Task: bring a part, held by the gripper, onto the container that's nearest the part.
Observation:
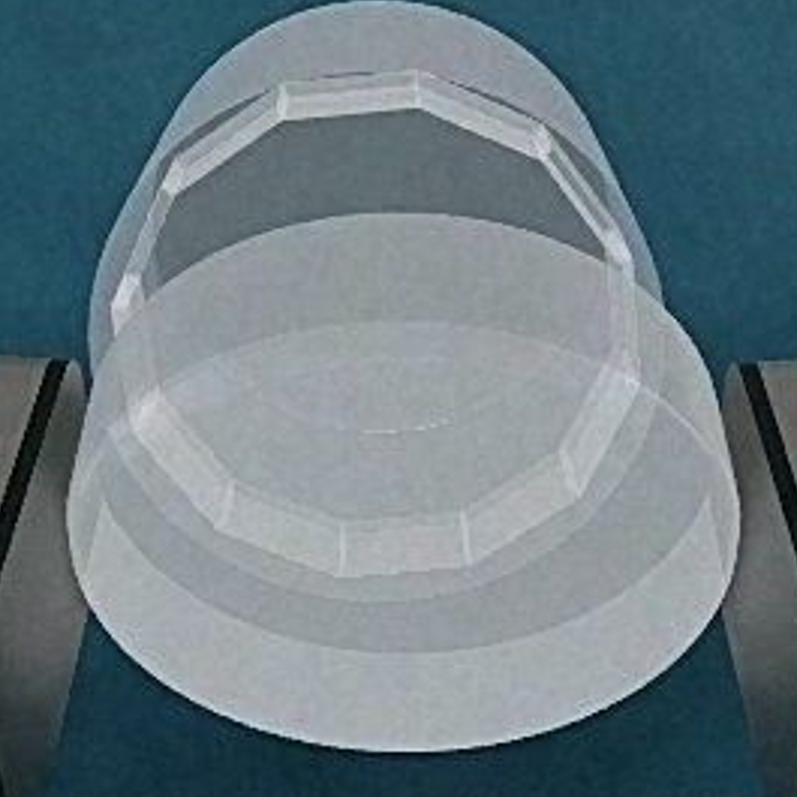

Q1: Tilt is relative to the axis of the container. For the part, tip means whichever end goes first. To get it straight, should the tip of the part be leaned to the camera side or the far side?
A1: Lean it 19° to the far side.
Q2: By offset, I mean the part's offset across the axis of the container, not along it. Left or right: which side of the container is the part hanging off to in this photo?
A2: right
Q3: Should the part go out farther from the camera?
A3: No
